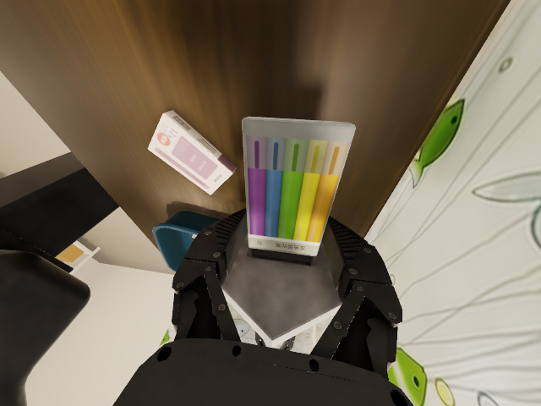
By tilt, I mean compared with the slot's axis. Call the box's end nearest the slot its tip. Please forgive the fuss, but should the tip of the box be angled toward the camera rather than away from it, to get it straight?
No

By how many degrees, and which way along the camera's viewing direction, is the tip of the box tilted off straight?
8° toward the camera
